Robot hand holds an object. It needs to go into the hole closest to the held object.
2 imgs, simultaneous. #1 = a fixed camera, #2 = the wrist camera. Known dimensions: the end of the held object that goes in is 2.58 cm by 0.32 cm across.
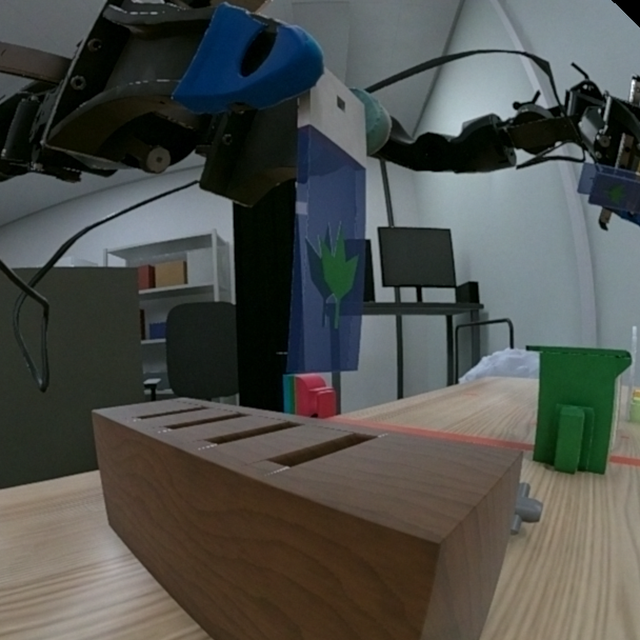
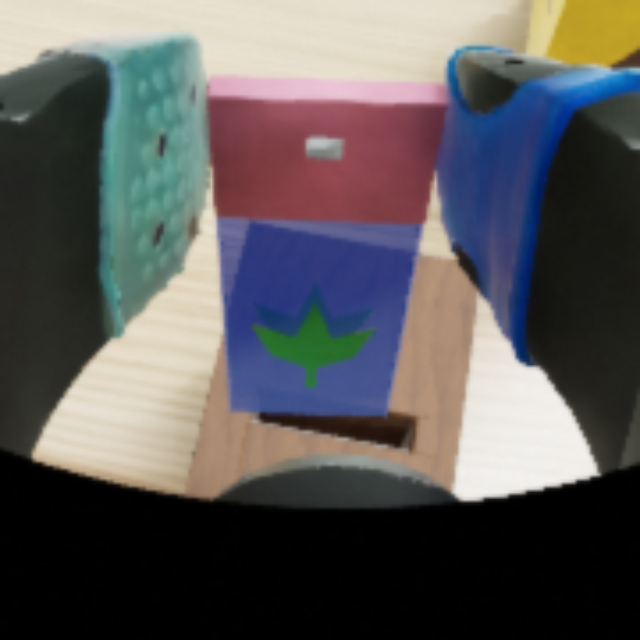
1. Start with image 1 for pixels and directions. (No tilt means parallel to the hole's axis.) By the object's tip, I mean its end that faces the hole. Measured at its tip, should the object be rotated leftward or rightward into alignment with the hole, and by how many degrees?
Rightward, 6°
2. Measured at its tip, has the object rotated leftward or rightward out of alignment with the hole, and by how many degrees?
Leftward, 6°
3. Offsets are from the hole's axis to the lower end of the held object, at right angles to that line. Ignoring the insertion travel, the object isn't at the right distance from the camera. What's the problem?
It's too far from the camera.
